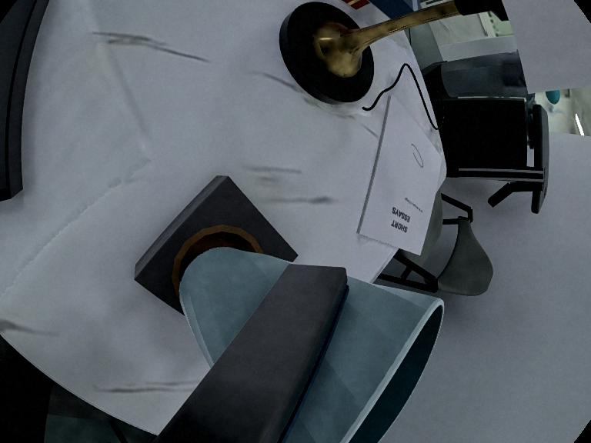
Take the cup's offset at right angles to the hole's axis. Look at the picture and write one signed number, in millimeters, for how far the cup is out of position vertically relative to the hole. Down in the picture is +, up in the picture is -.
-3 mm
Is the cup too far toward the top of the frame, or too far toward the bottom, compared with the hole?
Too far toward the top
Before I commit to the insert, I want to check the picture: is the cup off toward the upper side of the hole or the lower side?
It's off toward the upper side in the picture.
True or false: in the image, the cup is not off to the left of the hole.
False
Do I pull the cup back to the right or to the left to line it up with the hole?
right
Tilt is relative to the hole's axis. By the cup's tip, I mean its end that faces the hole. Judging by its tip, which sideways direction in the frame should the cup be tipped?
Right
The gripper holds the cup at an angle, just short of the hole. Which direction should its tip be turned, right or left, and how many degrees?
Right, 10 degrees
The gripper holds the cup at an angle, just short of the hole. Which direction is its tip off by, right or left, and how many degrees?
Left, 10 degrees
